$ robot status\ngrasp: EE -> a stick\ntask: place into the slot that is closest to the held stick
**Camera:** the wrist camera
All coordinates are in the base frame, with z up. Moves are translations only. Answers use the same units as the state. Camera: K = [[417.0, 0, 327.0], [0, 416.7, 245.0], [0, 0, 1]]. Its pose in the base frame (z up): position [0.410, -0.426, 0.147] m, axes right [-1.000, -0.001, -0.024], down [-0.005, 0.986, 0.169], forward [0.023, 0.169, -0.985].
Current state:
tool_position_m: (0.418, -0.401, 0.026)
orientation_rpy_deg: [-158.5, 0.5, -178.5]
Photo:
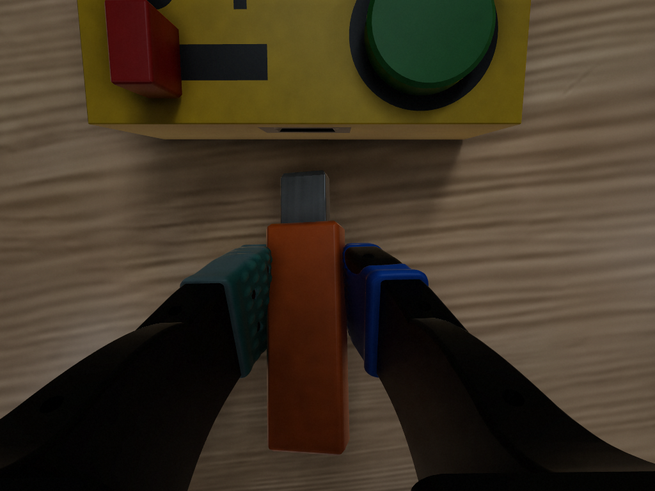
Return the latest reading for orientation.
[-158.5, 0.5, -178.5]
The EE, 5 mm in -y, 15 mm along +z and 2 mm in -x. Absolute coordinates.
(0.416, -0.406, 0.041)
